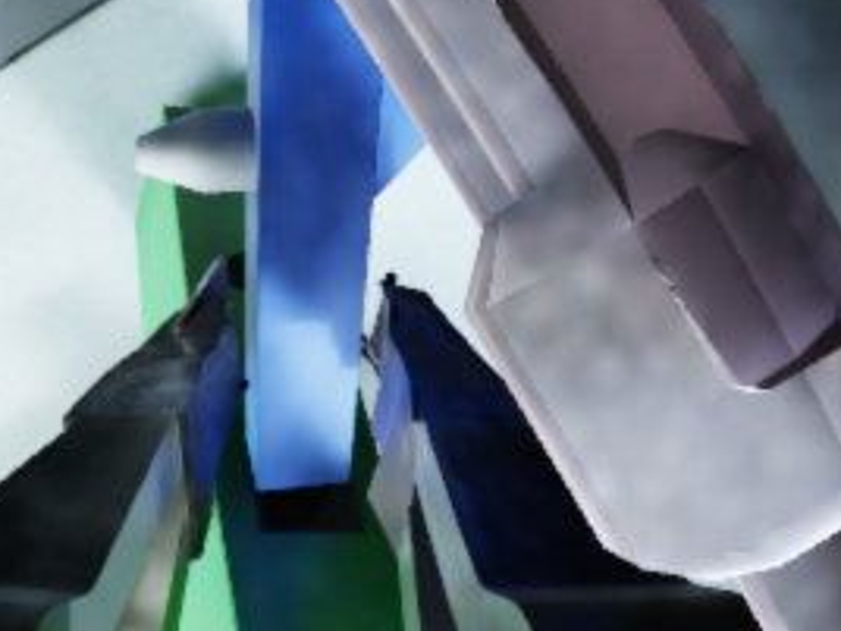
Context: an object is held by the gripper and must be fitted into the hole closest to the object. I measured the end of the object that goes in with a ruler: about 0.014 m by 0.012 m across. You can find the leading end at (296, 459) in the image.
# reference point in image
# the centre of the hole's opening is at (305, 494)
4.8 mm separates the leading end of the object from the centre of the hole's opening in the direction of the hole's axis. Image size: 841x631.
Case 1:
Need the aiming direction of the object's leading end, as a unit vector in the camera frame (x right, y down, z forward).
[-0.05, 0.84, 0.55]
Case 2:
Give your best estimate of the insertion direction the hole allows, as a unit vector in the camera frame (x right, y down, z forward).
[-0.30, 0.76, 0.58]
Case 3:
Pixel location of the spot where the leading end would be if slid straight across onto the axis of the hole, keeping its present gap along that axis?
(314, 475)
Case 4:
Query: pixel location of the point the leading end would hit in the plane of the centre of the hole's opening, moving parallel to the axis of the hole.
(288, 477)
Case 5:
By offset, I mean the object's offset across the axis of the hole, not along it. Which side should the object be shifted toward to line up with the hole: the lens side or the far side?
the lens side
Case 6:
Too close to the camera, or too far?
Too far.
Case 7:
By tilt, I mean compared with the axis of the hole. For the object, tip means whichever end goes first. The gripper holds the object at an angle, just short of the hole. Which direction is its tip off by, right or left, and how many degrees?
Right, 15 degrees
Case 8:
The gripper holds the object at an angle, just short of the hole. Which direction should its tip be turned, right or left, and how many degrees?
Left, 15 degrees
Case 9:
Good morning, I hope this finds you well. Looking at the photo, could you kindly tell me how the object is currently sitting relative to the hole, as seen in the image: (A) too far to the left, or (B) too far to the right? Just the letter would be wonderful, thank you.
A
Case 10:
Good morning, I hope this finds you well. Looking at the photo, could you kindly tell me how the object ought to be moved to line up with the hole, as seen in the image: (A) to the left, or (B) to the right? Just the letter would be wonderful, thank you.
B
